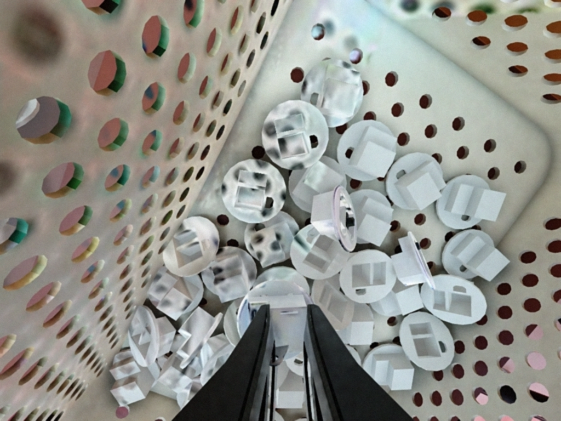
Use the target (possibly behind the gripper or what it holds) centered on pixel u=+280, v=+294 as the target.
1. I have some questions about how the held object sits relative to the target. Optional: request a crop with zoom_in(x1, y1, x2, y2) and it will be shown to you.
zoom_in(170, 170, 380, 380)
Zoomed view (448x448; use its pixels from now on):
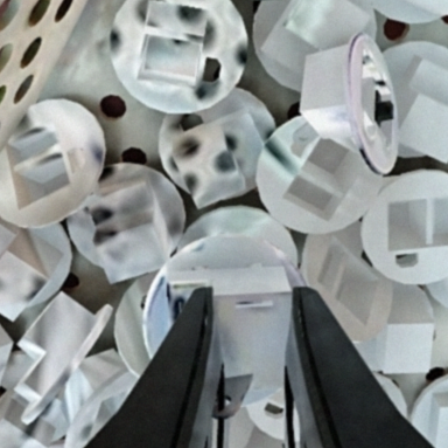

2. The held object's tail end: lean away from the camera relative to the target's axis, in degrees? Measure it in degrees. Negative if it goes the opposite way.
-14.5

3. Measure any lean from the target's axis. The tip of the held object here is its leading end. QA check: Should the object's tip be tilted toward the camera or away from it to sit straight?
The tip should be tilted 14.5° toward the camera.

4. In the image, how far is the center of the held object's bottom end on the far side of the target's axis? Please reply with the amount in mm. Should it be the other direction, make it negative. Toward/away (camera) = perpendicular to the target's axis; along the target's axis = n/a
-11

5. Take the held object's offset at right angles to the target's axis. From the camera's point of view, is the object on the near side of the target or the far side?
The near side.
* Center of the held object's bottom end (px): (228, 316)
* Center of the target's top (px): (236, 265)
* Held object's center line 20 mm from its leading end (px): (233, 365)
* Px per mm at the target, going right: 3.7
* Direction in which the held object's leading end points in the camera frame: [-0.05, 0.03, 1.00]
